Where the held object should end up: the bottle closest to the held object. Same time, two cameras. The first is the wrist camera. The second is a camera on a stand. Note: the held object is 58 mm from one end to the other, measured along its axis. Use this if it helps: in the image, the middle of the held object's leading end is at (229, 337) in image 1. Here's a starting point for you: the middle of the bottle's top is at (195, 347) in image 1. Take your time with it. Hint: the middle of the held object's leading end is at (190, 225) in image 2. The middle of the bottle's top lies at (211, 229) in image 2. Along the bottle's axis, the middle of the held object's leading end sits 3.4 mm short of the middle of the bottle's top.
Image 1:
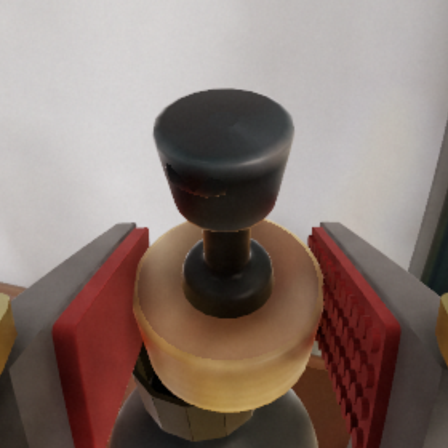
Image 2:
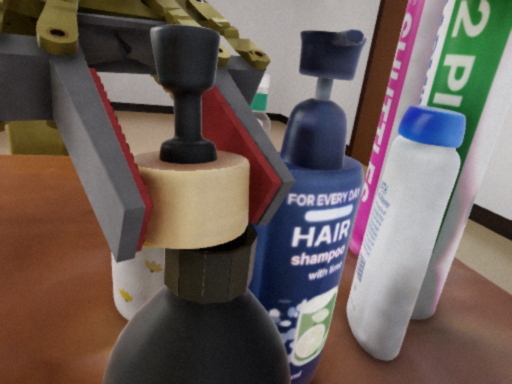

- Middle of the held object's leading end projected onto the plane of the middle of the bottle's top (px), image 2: (190, 234)
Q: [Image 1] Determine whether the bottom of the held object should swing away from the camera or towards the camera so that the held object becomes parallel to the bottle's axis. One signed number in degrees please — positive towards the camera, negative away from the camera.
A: 7
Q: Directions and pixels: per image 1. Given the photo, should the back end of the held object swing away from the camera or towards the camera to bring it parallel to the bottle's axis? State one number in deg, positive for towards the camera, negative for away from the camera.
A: -7
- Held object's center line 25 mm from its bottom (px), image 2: (188, 148)
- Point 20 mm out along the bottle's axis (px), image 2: (216, 174)
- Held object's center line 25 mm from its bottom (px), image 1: (227, 270)
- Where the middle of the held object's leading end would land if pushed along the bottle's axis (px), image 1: (229, 346)
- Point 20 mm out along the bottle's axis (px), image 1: (186, 290)
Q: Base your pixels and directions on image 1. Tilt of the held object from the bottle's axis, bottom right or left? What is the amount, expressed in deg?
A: 0°
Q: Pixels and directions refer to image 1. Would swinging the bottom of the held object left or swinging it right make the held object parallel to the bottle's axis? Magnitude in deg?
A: 0°
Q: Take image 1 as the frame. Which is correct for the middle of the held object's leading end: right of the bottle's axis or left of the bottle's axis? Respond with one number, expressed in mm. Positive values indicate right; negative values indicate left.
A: 8.1
